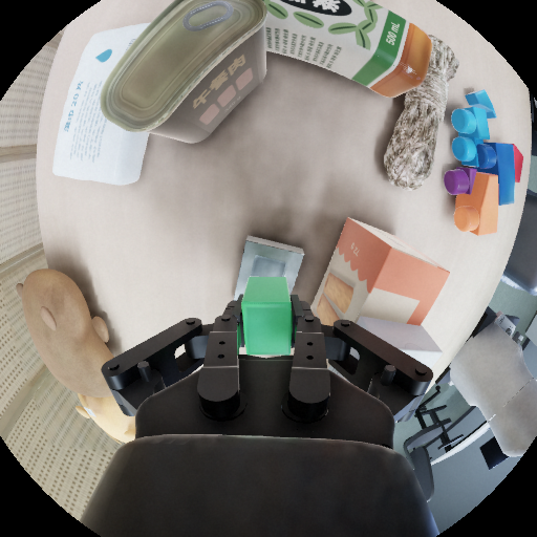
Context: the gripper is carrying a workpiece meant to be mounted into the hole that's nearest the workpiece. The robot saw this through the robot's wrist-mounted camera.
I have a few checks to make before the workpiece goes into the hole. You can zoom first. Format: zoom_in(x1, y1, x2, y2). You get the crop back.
zoom_in(200, 230, 350, 380)
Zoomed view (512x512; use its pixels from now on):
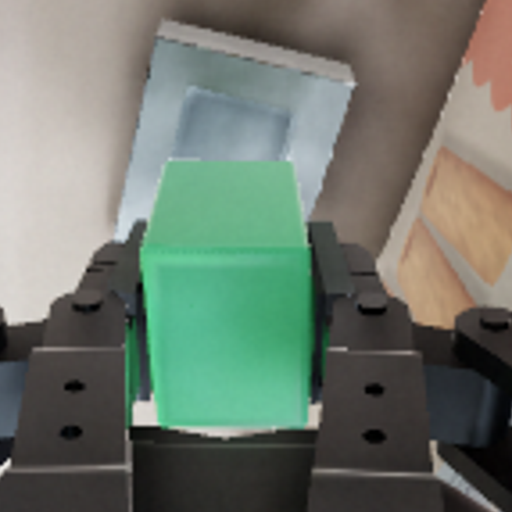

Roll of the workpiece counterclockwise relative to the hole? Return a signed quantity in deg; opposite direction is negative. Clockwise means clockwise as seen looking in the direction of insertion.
15

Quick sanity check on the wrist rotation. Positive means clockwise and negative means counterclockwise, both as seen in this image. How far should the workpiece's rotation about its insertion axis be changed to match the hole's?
15°

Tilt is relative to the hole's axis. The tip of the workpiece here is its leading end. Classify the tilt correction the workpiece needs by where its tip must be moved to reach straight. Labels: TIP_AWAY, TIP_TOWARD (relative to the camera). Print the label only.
TIP_TOWARD

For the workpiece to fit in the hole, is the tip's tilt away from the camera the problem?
Yes

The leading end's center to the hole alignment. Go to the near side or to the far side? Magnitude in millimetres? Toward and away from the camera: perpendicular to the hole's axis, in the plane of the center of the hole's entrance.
0.0 mm

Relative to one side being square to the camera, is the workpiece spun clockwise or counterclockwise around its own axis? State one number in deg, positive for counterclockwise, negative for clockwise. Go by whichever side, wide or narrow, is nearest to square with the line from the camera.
3

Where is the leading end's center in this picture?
[233, 240]

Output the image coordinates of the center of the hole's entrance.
[226, 169]

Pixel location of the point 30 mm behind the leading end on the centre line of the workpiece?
[230, 317]

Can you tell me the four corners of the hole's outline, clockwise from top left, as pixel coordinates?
[187, 85], [303, 112], [261, 244], [155, 221]

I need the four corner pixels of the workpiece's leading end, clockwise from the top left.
[163, 158], [298, 156], [296, 314], [174, 316]

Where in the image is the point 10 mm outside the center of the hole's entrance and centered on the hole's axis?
[225, 188]

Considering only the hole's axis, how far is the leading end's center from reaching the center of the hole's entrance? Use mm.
33.5 mm

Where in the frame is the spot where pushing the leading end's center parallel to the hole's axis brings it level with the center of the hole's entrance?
[234, 169]

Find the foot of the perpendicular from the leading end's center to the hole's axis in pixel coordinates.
[223, 240]

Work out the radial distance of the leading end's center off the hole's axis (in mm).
2.1 mm
